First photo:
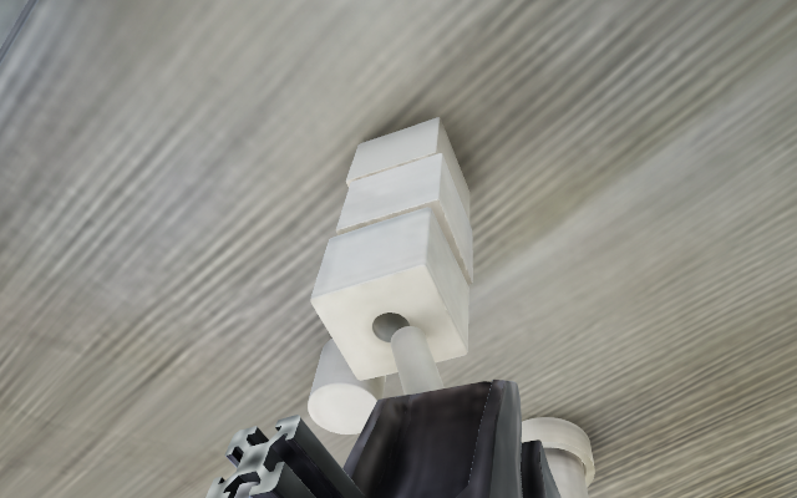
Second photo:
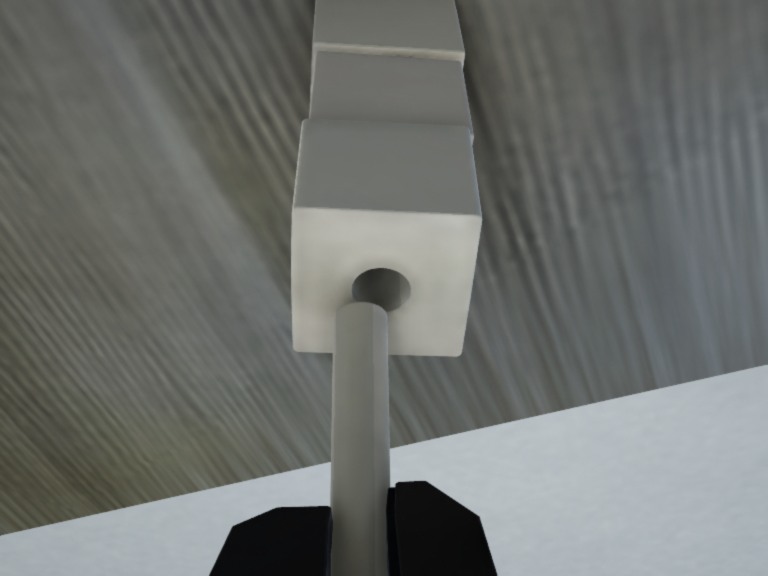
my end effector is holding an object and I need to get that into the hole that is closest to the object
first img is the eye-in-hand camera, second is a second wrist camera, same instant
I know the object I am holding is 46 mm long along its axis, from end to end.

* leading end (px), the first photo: [407, 340]
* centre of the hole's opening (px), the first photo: [391, 328]
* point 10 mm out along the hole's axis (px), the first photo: [386, 356]
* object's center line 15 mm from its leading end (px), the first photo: [420, 378]
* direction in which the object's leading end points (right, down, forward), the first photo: [-0.17, -0.44, 0.88]
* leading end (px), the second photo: [360, 314]
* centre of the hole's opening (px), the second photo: [381, 291]
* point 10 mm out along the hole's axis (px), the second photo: [382, 334]
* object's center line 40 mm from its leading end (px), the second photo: [360, 565]
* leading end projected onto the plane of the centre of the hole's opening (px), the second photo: [360, 305]
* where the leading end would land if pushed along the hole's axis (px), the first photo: [408, 334]
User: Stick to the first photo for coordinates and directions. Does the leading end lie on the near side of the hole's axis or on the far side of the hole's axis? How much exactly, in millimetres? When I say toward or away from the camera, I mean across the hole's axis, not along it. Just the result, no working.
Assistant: far side, 1.3 mm
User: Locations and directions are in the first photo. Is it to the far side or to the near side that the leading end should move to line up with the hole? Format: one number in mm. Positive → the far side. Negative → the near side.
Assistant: -1.3
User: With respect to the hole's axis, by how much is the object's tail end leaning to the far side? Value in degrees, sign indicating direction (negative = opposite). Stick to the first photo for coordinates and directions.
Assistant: -9.1
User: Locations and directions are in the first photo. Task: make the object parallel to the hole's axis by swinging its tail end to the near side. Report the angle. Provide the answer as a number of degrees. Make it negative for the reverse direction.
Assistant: -9.1
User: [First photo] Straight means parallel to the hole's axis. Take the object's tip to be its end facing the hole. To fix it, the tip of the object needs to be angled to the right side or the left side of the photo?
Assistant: It needs to be angled to the right side.
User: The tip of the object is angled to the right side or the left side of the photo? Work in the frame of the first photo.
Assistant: It is angled to the left side.
